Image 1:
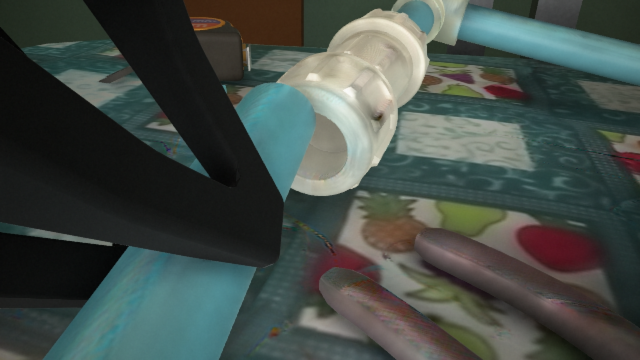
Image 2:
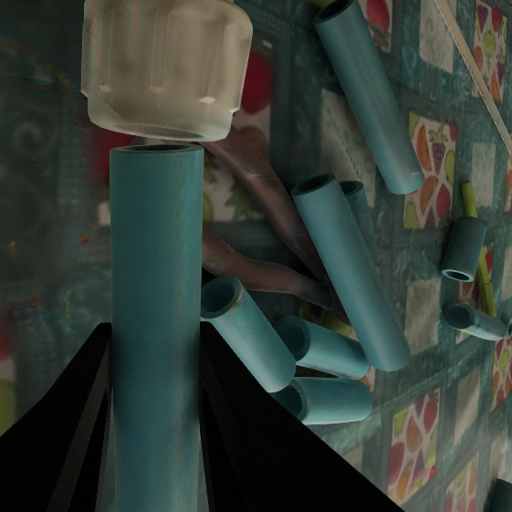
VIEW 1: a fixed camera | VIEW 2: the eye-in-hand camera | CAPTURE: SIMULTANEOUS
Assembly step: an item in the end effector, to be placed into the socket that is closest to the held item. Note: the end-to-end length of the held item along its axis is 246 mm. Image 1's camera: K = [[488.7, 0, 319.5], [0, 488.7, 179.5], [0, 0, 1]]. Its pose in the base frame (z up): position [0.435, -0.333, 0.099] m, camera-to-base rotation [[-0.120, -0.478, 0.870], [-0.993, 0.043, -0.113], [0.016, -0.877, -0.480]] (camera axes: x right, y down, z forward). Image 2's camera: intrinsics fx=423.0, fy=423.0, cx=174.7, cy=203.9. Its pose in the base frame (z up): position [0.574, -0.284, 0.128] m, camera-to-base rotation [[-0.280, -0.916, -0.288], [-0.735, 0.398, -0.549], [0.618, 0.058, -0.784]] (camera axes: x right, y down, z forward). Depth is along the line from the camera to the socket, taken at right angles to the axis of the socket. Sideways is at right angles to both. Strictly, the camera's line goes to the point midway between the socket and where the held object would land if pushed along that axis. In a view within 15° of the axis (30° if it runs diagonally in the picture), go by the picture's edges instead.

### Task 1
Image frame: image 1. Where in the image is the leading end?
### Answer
(278, 117)
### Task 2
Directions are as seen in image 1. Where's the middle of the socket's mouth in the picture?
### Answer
(309, 146)
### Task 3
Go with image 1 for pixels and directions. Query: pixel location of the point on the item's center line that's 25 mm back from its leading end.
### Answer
(250, 165)
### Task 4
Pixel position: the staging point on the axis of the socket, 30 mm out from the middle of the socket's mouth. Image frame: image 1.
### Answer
(263, 202)
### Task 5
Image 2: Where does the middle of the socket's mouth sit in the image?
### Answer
(159, 132)
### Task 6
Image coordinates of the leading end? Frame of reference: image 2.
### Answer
(156, 145)
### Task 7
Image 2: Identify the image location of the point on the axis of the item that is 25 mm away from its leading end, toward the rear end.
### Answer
(156, 253)
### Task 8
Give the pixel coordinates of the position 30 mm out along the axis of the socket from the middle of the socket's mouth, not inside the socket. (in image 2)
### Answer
(146, 250)
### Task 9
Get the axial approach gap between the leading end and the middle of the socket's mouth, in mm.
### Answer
4.2
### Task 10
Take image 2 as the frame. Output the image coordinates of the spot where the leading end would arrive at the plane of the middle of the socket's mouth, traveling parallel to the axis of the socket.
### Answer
(159, 126)
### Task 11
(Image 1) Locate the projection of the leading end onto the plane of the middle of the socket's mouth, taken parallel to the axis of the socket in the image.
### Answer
(284, 111)
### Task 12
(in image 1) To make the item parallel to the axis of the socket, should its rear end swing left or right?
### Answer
Left
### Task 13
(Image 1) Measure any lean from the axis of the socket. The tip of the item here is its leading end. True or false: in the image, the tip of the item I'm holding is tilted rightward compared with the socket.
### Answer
False
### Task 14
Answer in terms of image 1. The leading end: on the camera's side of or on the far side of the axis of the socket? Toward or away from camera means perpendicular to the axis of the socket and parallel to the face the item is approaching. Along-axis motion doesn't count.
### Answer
Camera's side
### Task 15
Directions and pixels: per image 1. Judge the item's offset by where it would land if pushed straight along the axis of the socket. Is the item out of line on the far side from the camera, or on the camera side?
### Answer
On the camera side, 3.2 mm.
